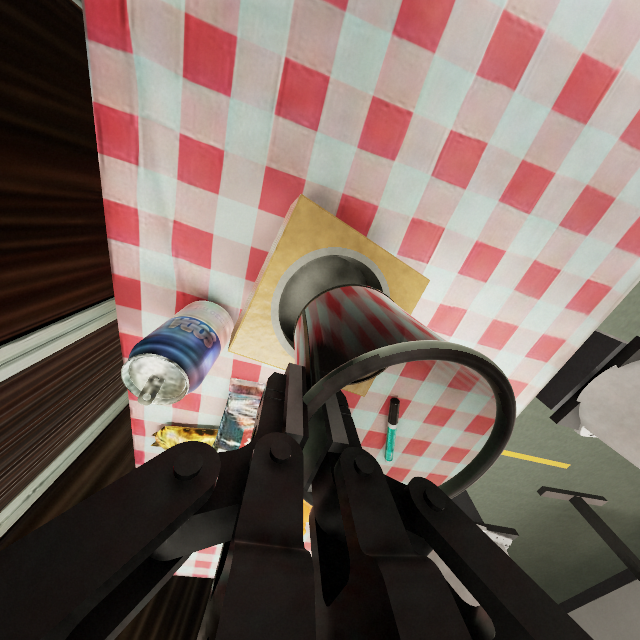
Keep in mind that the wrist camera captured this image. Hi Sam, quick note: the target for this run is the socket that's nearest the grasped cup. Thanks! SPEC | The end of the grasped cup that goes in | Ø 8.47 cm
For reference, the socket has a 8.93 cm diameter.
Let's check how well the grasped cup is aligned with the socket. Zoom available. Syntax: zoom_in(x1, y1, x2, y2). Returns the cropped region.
zoom_in(240, 240, 540, 540)
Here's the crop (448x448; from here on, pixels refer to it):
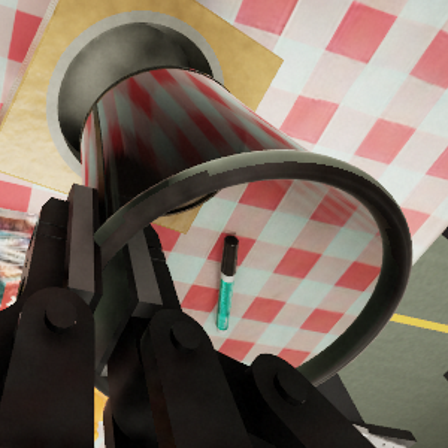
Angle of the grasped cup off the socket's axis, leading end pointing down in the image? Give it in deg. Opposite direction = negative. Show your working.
Leading end at (162, 144)
50 mm back along its center line: (191, 204)
If it were straight, that would be at (215, 189)
The difference has a component of 13.5 px down in the image
At about 2.38 px/mm, that's 13.5 / 2.38 = 5.7 mm
Its tail end leans asin(5.7 / 50) = 7° that way, so its leading end points up in the image
So: -7
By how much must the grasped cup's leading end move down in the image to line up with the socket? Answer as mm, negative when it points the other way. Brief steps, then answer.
Leading end at (162, 144), socket at (141, 107)
Gap along the axis ≈ 15.5 mm
Pushed straight in, it lands at (151, 135)
Its miss has a component of 28.8 px down in the image
Scale that way ≈ 1.76 px/mm
Offset = 28.8 / 1.76 = 16.4 mm
So: -16.4
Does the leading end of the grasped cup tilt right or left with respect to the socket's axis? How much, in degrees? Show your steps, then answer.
Leading end at (162, 144)
50 mm back along its center line: (191, 204)
If it were straight, that would be at (215, 189)
The difference has a component of 21.7 px left
At about 2.39 px/mm, that's 21.7 / 2.39 = 9.1 mm
Its tail end leans asin(9.1 / 50) = 10° that way, so its leading end points right
So: right, 10°
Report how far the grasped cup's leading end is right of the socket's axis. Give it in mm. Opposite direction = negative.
6.1
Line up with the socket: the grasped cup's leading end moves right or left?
left
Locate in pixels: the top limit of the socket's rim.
(143, 20)
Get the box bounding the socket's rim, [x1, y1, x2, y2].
[57, 22, 215, 183]
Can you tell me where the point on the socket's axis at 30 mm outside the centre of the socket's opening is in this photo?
(164, 123)
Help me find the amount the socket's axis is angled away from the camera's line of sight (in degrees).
25°
